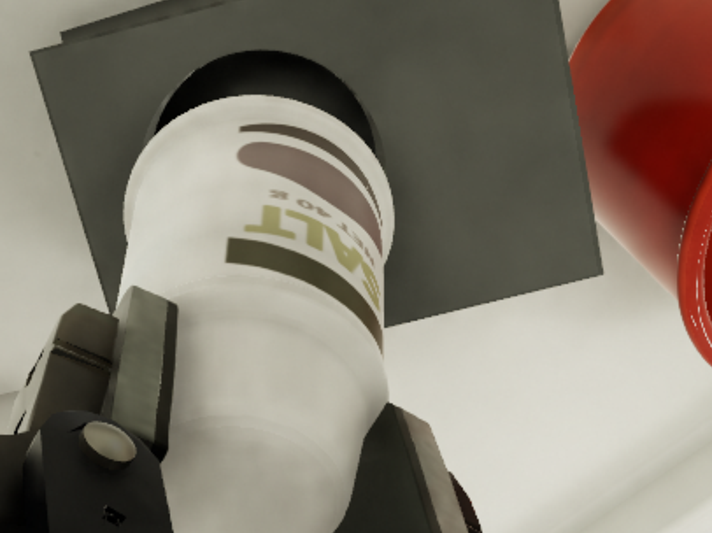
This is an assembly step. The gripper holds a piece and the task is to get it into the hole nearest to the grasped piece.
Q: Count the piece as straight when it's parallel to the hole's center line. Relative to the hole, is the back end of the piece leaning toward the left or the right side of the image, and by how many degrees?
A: Toward the left side, 2 degrees

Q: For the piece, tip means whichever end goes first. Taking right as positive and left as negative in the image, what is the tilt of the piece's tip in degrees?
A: 2°

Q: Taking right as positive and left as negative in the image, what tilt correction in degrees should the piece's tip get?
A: -2°

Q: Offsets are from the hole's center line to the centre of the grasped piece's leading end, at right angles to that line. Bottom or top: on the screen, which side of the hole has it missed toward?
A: bottom

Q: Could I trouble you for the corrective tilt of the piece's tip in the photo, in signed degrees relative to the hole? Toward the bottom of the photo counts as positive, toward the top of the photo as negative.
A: +22°

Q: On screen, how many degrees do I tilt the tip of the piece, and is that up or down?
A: 22°, down

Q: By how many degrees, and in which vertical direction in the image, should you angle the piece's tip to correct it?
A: 22° down
